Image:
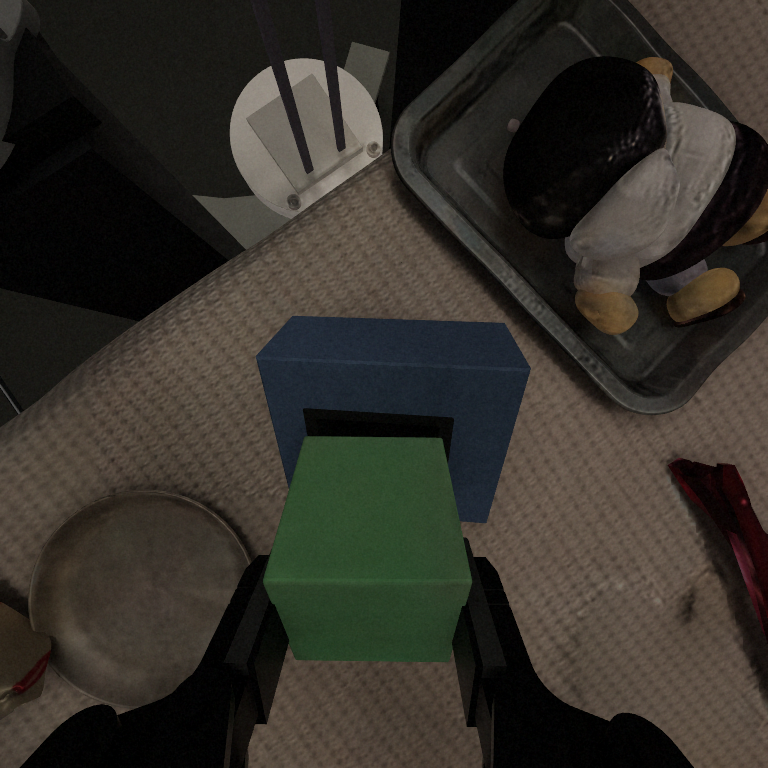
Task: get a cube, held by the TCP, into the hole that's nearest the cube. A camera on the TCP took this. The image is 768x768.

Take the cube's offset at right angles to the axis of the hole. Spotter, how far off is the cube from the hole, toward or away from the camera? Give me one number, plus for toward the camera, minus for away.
+7.2 mm
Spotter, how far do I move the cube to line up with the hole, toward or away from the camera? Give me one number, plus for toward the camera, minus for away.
-7.2 mm
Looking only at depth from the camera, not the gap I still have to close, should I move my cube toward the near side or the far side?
Toward the far side.
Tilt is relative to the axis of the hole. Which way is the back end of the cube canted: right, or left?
It's canted right.
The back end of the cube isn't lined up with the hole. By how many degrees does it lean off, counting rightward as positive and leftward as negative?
+4°
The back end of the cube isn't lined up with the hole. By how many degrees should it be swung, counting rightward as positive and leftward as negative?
-4°
